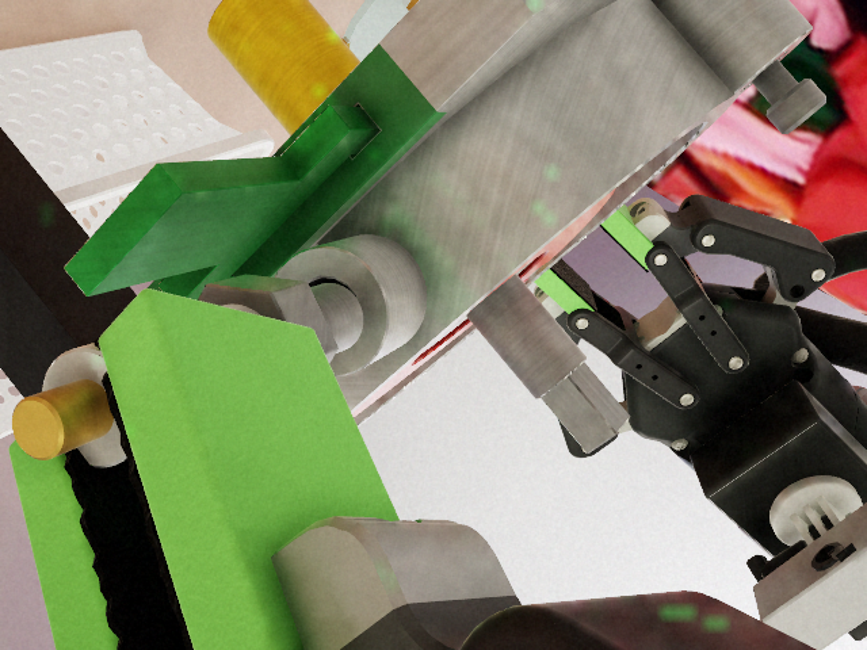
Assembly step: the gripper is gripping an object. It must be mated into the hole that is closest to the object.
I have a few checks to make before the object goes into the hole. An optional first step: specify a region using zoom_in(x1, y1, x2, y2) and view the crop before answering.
zoom_in(240, 200, 430, 390)
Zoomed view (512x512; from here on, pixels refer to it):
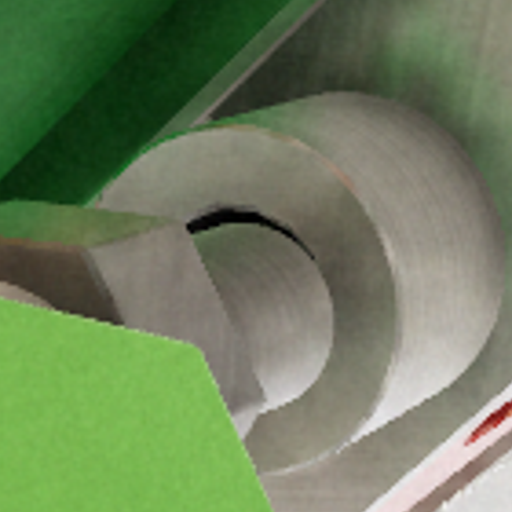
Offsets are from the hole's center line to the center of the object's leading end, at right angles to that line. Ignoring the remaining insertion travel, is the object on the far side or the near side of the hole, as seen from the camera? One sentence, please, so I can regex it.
It is on the near side.
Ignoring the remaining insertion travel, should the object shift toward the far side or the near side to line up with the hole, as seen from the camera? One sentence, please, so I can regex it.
It should shift toward the far side.
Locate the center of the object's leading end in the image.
(252, 314)
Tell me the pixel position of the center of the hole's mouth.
(235, 302)
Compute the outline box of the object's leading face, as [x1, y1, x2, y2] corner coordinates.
[169, 221, 337, 406]
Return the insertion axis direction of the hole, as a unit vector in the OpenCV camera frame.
[0.33, -0.17, 0.93]
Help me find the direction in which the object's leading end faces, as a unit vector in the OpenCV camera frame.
[0.37, -0.18, 0.91]
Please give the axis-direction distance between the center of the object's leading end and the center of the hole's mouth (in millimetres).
5 mm
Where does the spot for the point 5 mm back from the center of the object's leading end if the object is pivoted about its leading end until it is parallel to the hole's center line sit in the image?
(211, 330)
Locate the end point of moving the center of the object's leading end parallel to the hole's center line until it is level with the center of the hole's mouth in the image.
(294, 298)
